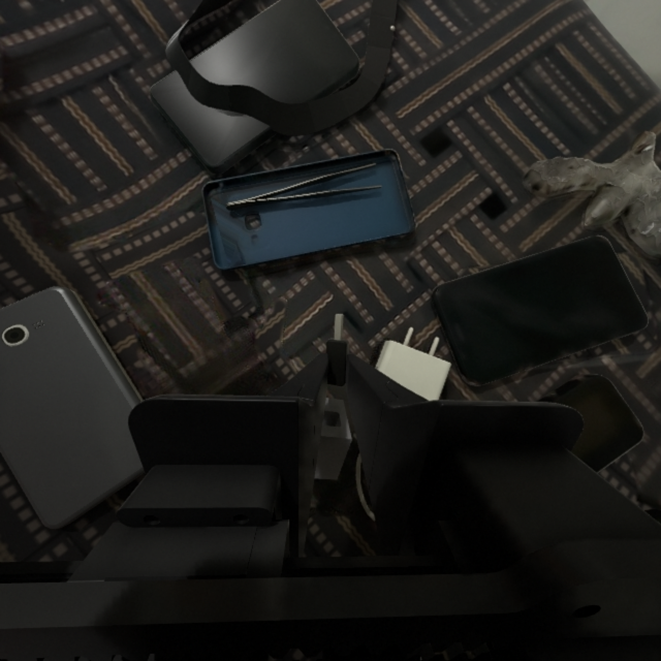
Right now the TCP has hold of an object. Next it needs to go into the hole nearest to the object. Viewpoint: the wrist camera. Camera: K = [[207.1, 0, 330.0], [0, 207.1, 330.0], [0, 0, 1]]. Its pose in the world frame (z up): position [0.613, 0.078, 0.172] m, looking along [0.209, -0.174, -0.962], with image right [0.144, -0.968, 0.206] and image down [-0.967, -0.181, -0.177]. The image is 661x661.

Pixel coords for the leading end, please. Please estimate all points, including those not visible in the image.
(335, 383)

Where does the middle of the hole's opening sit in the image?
(327, 418)

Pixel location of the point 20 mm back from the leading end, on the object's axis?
(337, 347)

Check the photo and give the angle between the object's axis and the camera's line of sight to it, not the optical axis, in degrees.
67.2

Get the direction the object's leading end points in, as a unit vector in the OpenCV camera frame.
[-0.04, 0.99, 0.15]

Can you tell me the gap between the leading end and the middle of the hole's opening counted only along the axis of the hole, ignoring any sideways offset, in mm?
16.8

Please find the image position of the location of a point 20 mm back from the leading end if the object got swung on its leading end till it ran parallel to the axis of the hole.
(345, 350)

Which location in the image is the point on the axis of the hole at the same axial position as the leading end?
(334, 392)

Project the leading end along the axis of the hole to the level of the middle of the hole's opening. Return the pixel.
(328, 407)

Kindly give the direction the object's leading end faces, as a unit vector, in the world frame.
[-0.93, -0.16, -0.33]

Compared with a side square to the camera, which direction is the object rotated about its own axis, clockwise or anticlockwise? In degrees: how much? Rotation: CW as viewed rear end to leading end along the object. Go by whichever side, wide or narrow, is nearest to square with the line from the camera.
15.5° clockwise

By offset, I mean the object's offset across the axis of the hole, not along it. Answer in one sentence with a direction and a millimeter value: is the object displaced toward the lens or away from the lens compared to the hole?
It is displaced 7.7 mm away from the lens.

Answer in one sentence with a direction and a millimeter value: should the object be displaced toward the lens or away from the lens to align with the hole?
It should be displaced 7.7 mm toward the lens.

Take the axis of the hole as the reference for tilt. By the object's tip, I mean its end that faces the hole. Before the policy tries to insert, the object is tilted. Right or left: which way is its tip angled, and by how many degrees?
Right, 13.0 degrees

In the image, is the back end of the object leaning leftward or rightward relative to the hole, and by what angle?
Leftward, 13.0°

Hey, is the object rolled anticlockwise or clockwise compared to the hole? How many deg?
25.3° clockwise

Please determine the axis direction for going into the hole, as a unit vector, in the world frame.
[-0.84, 0.00, -0.55]

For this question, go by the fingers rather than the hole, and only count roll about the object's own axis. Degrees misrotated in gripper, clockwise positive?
+20.5°

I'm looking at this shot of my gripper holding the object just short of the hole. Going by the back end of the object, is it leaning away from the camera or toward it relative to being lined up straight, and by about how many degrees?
Away from the camera, 10.7°

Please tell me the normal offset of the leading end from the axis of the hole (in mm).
7.8
